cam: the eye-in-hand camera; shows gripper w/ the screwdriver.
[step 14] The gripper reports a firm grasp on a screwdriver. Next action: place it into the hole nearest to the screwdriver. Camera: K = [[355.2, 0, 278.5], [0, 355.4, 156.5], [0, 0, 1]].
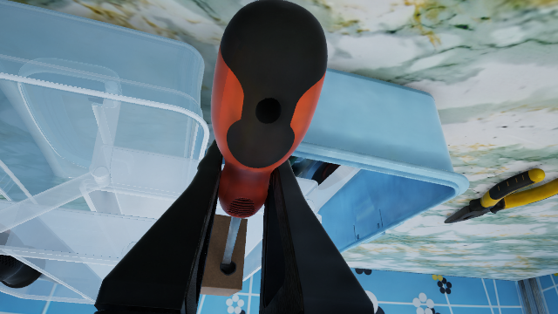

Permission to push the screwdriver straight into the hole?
Not yet. Tilt the screwdriver's tail end 8° right and 7° down in the image, pivoting on its leading end. Move the screwdriver 2.6 mm right. Then slide it straight in.
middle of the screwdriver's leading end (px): (225,265)
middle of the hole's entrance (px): (228,267)
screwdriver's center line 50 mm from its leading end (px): (231,239)
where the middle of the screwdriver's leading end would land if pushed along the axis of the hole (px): (224,265)
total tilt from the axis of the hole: 10°
